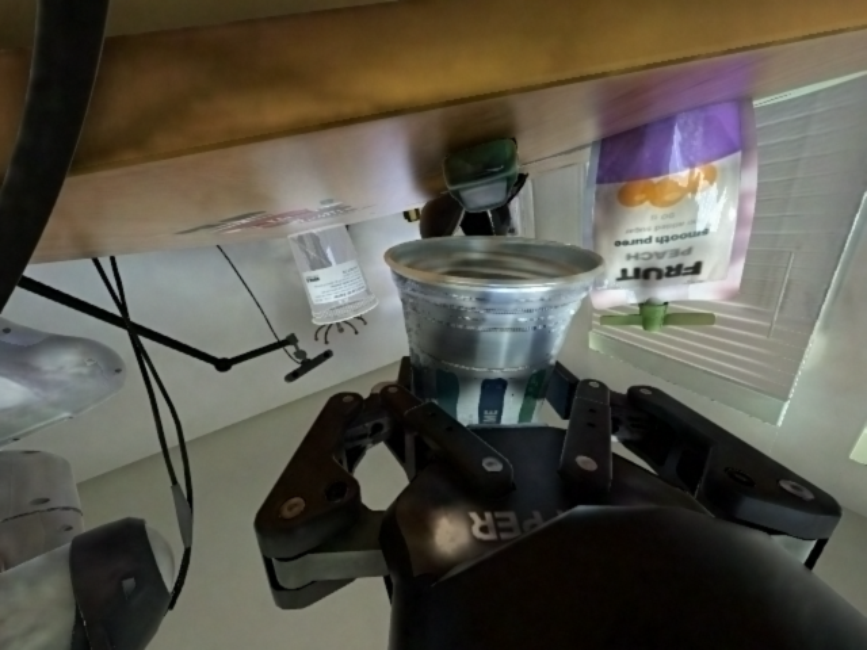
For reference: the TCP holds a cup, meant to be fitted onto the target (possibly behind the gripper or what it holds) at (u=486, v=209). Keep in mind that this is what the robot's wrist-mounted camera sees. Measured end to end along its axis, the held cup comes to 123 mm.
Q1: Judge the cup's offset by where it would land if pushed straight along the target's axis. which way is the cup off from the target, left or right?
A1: left
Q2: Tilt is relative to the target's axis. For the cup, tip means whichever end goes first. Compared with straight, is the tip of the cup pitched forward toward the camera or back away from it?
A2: The tip is pitched forward toward the camera.
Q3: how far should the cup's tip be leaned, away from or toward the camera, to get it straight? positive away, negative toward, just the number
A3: +1.7°
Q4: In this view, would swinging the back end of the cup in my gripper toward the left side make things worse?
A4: Yes
